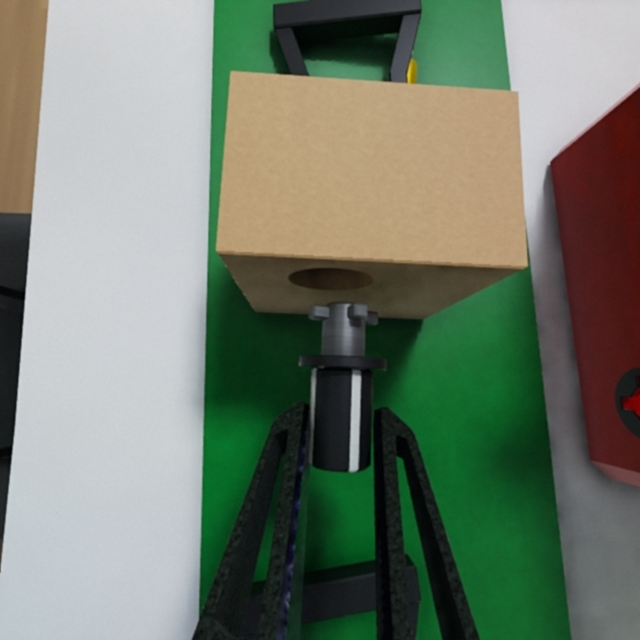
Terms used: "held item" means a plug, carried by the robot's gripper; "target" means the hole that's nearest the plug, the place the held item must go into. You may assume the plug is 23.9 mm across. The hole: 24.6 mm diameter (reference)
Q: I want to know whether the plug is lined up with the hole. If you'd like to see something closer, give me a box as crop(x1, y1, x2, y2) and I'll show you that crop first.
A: crop(200, 180, 520, 500)
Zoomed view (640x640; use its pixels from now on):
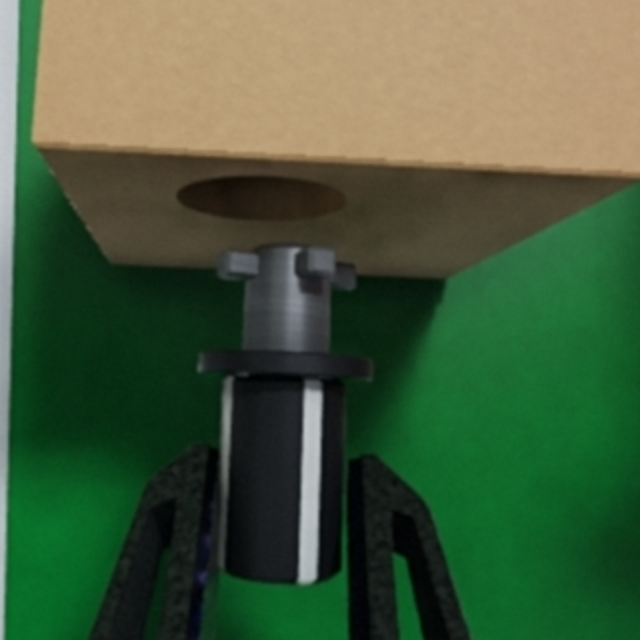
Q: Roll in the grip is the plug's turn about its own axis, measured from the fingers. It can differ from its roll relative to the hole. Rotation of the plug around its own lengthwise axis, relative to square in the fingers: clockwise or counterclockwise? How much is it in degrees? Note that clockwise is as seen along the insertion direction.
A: 16 degrees counterclockwise
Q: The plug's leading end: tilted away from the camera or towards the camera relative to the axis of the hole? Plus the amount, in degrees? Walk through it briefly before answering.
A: If it were straight, the plug would be seen about 78° from end-on
It's seen about 79° from end-on
Its back end leans 79 - 78 = 1° away from the camera, so its leading end points towards the camera
=> 1 degree towards
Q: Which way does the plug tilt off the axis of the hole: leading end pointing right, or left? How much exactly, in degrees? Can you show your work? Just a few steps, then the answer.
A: Leading end at (289, 249)
30 mm back along its center line: (281, 464)
If it were straight, that would be at (283, 464)
The difference has a component of 1.8 px left
At about 7.33 px/mm, that's 1.8 / 7.33 = 0.2 mm
Its back end leans asin(0.2 / 30) = 0° that way
=> 0 degrees
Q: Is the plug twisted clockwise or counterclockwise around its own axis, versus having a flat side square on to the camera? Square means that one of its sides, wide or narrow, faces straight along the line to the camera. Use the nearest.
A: counterclockwise
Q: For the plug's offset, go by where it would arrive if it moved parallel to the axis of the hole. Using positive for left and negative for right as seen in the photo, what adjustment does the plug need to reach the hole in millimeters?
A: +4.2 mm
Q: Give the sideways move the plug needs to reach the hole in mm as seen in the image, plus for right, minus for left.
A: -4.2 mm
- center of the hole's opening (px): (261, 200)
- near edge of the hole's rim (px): (260, 175)
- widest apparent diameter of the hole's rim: 172 px
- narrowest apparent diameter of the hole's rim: 45 px
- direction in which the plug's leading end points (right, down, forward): [0.04, -0.99, 0.15]
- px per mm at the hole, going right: 6.9
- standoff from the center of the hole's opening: 7.1 mm
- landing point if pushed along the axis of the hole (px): (290, 201)
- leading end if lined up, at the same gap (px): (259, 248)
